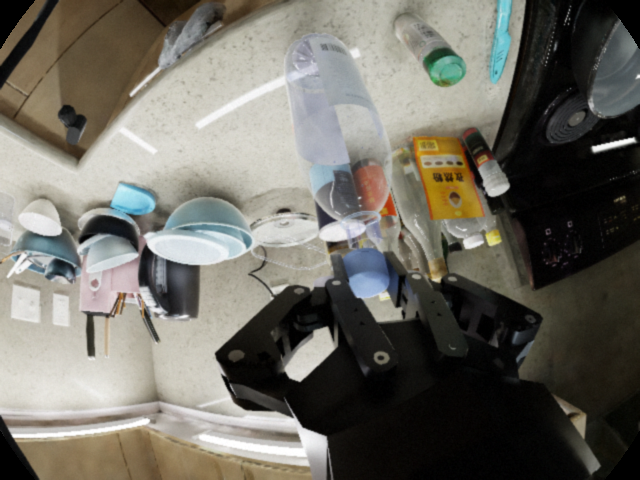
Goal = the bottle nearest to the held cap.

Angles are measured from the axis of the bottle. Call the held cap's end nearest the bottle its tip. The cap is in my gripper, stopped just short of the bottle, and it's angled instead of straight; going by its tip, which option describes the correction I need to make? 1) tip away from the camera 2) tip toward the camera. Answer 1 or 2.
2
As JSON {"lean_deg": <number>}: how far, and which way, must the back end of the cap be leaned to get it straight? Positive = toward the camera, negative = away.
{"lean_deg": -26.4}
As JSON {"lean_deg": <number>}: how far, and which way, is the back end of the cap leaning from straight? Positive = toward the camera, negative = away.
{"lean_deg": 26.4}
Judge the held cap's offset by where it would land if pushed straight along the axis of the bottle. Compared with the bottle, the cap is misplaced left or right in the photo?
Left
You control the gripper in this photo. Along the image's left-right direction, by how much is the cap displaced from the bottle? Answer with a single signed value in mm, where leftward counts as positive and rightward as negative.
+4.8 mm
